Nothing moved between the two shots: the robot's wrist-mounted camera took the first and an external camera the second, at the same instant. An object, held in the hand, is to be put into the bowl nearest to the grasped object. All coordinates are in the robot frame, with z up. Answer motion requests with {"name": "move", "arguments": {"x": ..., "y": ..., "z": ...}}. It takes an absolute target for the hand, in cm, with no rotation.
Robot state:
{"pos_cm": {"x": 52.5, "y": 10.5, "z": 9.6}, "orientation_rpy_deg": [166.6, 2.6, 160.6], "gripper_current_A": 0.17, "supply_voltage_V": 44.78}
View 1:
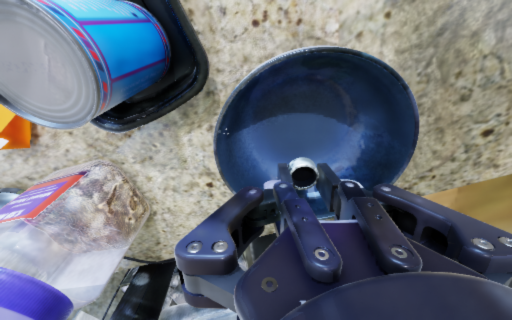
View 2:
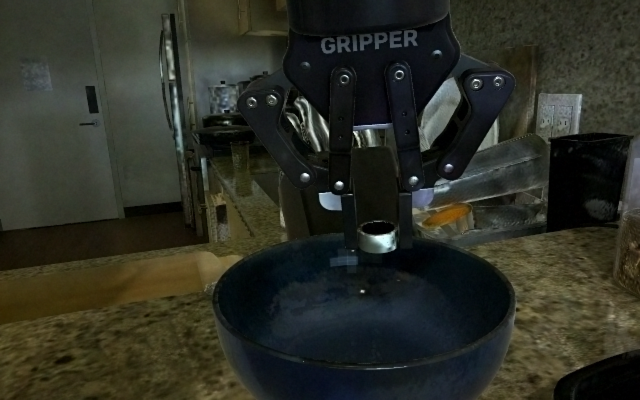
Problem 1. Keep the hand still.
{"name": "move", "arguments": {"x": 52.5, "y": 10.5, "z": 9.6}}
